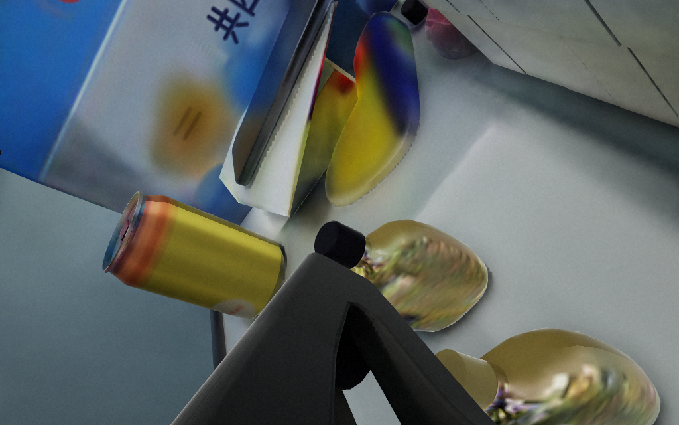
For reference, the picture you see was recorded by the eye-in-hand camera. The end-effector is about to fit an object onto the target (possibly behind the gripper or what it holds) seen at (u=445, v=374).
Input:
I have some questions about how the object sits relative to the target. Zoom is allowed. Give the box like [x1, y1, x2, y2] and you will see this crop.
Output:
[310, 135, 600, 425]
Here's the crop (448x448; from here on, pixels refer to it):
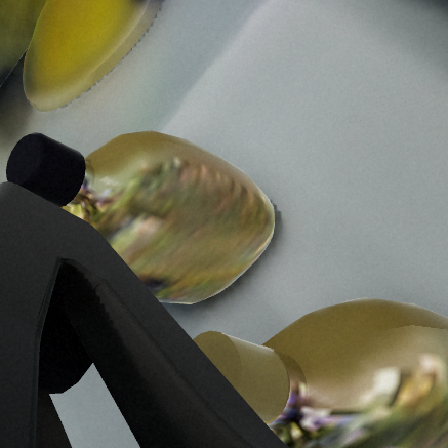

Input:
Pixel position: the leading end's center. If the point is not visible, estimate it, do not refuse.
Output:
x=72, y=331

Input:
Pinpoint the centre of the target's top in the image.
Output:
x=209, y=370

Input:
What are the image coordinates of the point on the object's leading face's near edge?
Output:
x=106, y=340

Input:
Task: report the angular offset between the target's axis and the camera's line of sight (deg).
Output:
40.2

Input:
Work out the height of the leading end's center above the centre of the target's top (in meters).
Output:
0.030

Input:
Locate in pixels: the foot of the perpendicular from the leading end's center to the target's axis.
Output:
x=53, y=324

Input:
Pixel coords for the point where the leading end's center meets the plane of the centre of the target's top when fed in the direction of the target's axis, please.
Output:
x=230, y=377

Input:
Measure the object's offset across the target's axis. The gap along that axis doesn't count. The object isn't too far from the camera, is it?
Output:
No, it isn't.

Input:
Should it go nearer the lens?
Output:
No

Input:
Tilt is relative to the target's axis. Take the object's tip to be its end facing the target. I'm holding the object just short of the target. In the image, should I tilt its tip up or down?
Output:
Up

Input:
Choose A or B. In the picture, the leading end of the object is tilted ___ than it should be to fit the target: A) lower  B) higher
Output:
A

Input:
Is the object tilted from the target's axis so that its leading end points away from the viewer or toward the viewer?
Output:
toward

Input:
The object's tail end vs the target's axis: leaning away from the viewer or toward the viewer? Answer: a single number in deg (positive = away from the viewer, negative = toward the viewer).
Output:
7.5

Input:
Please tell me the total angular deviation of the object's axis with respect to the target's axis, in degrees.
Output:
9.6
